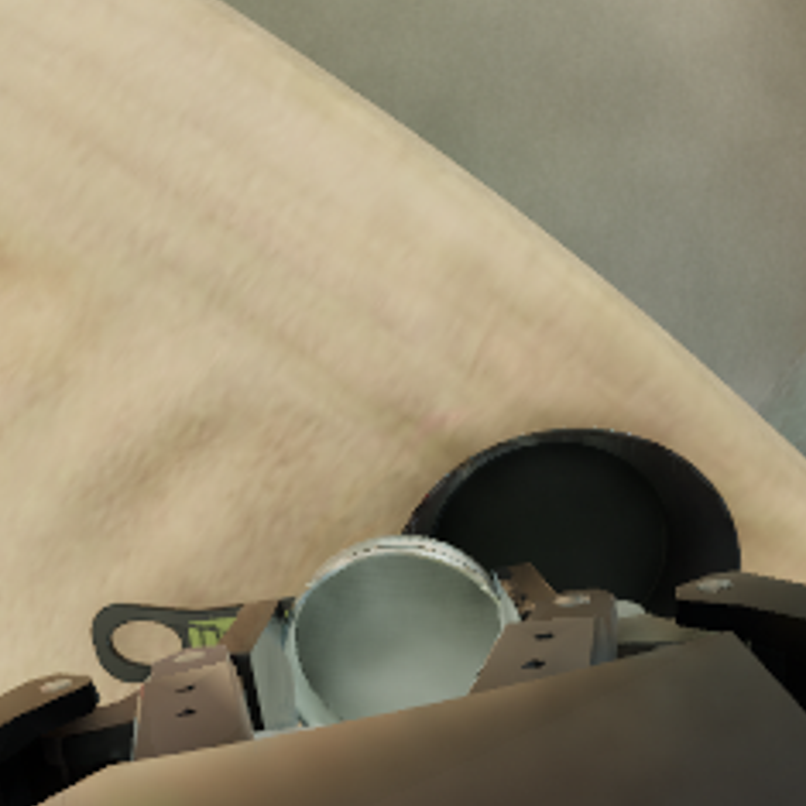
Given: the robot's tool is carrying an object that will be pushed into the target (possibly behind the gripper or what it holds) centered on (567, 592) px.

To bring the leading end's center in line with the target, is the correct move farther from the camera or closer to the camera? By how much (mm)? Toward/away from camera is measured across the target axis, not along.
Farther, 18 mm
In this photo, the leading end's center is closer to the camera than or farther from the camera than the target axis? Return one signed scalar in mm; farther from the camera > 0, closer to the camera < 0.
-18
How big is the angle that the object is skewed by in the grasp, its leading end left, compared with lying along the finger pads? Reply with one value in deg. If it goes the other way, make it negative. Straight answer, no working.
-1
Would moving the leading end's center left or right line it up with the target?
Right
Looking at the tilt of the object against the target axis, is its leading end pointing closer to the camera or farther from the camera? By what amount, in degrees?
Closer, 1°
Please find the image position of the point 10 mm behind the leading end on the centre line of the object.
(401, 660)
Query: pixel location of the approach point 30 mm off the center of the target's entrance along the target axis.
(589, 634)
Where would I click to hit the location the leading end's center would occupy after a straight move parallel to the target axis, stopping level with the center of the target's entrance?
(404, 563)
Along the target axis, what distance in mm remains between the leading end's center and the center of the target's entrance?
53 mm
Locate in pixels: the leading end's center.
(401, 639)
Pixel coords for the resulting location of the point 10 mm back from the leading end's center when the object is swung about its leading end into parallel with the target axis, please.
(401, 659)
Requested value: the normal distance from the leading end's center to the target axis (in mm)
41 mm
